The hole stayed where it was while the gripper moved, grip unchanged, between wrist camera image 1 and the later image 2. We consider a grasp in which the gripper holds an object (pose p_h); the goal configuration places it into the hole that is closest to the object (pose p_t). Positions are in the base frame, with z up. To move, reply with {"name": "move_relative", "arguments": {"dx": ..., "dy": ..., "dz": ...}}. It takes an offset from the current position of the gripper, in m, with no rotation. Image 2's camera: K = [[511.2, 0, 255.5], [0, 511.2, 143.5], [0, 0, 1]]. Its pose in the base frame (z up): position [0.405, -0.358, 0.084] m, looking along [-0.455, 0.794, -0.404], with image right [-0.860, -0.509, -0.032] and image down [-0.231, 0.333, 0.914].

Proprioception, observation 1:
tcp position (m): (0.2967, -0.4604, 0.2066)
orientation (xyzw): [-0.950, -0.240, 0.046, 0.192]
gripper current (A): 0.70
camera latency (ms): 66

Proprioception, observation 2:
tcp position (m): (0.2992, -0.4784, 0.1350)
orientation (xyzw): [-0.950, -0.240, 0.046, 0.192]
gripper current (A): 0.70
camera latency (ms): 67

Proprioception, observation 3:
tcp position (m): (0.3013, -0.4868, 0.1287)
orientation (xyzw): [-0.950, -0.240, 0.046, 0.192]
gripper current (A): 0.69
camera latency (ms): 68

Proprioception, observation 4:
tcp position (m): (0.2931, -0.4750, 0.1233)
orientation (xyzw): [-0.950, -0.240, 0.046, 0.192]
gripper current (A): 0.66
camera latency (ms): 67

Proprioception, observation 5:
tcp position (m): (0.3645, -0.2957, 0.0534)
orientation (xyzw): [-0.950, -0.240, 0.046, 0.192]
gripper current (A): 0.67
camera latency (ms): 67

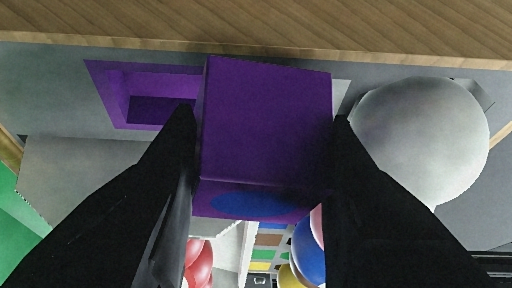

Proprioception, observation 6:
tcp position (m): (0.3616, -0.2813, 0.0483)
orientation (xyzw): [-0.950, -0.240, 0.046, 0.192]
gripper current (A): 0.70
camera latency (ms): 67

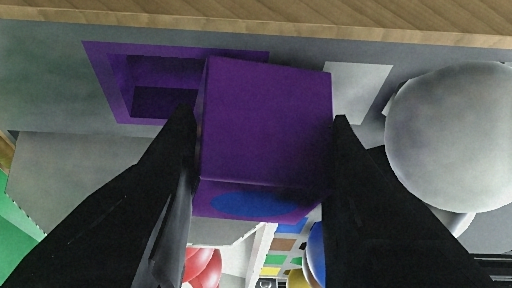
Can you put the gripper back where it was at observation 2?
{"name": "move_relative", "arguments": {"dx": -0.0624, "dy": -0.1971, "dz": 0.0867}}

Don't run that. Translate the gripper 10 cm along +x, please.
{"name": "move_relative", "arguments": {"dx": 0.1000, "dy": 0.0000, "dz": 0.0000}}
